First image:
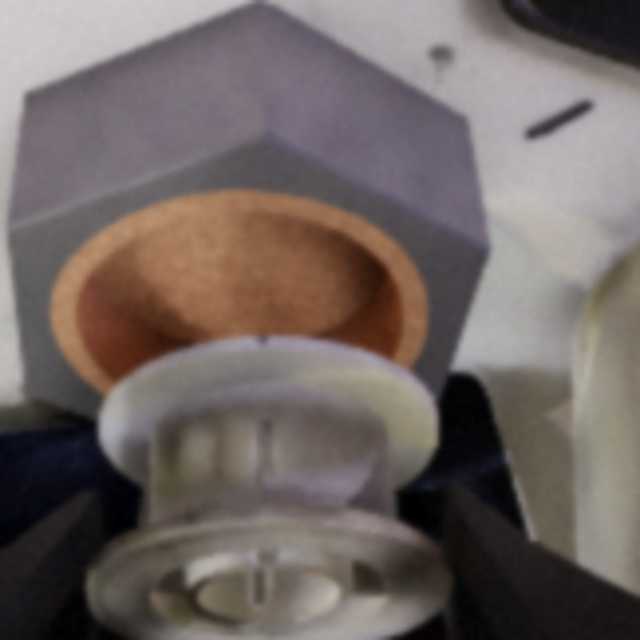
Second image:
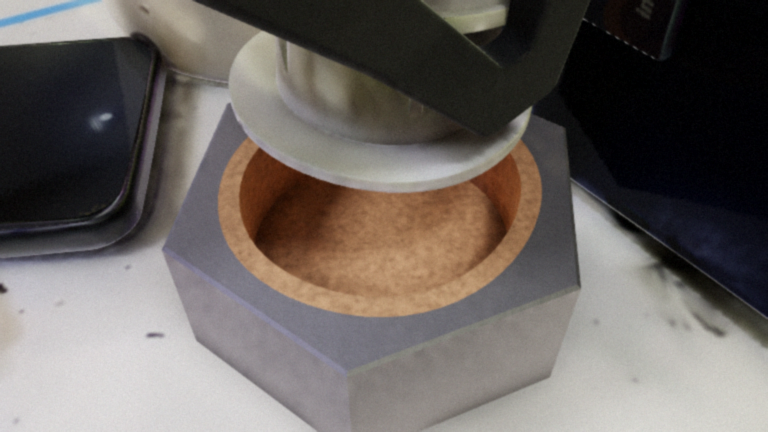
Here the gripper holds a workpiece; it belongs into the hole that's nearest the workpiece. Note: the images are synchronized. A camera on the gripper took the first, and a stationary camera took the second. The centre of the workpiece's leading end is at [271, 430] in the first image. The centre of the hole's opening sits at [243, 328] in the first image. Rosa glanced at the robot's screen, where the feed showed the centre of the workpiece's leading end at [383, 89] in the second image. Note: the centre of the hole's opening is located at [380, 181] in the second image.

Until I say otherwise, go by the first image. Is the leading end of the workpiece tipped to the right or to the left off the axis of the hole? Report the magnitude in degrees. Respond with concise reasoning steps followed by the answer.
Leading end at [271, 430]
30 mm back along its center line: [272, 596]
If it were straight, that would be at [276, 589]
The difference has a component of 4.3 px to the left
At about 6.39 px/mm, that's 4.3 / 6.39 = 0.7 mm
Its rear end leans asin(0.7 / 30) = 1° that way, so its leading end points to the right
=> Right, 1 degree
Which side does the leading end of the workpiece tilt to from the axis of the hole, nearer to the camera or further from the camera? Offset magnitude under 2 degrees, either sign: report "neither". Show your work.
If it were straight, the workpiece would be seen about 56° from end-on
It's seen about 60° from end-on
Its rear end leans 60 - 56 = 4° further from the camera, so its leading end points nearer to the camera
=> Nearer
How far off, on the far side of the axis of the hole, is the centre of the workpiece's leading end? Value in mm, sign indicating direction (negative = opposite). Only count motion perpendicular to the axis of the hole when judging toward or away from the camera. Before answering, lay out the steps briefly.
The first image: leading end at [271, 430], hole at [243, 328]
The second image: leading end at [383, 89], hole at [380, 181]
Let g be the gap along the axis, d the offset away from the first image's camera, and s the offset to the right in the first image
s ≈ 4.5 mm
In the first image it looks 17.2 mm out along the axis: 0.78 g + 0.63 d - 0.01 s = 17.2
In the second image it looks 0.7 mm across the axis (right is positive): 0.88 d - 0.47 s = 0.7
Solving: g = 19.5 mm, d = 3.2 mm
=> 3.2
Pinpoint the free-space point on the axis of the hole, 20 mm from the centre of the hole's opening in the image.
[244, 421]
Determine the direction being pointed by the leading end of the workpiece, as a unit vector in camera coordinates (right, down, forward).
[-0.01, -0.85, 0.52]
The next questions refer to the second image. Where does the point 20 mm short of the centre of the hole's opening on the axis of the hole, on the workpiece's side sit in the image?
[380, 105]
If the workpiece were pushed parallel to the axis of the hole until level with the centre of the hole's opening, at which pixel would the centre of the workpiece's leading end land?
[383, 164]
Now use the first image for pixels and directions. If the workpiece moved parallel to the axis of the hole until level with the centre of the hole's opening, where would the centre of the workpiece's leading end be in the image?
[268, 339]
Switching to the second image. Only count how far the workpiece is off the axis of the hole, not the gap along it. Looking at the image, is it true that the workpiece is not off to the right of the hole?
No
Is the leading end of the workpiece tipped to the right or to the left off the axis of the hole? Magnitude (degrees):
Left, 5 degrees
